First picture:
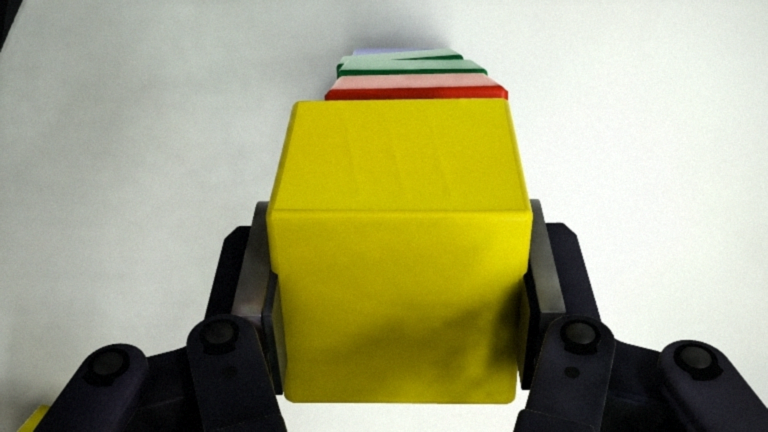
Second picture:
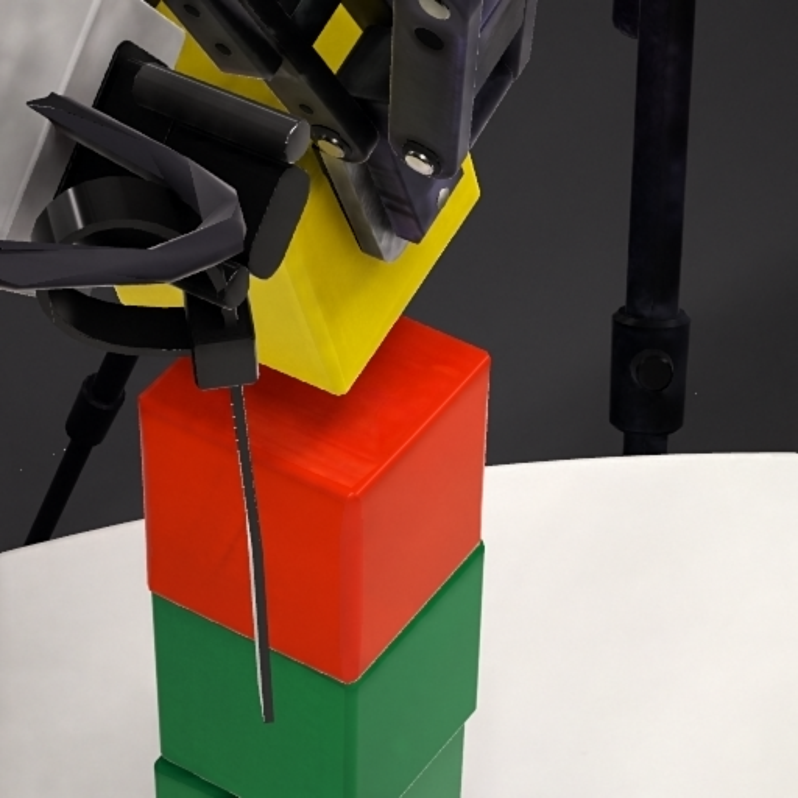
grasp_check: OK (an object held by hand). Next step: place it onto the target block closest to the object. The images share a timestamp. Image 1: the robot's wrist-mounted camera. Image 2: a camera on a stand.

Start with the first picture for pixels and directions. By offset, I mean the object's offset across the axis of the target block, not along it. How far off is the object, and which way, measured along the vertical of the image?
2.3 mm toward the top
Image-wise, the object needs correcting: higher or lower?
Lower
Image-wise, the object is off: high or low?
High
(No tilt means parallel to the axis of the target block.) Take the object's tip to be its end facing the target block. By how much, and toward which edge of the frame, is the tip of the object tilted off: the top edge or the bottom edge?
20° toward the top edge
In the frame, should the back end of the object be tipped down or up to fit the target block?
up
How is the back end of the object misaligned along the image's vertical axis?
Tilted down
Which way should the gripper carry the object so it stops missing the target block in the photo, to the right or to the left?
It should carry it to the right.
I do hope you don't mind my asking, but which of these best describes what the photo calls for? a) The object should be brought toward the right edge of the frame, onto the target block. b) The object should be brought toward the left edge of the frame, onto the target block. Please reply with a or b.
a
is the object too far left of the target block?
yes
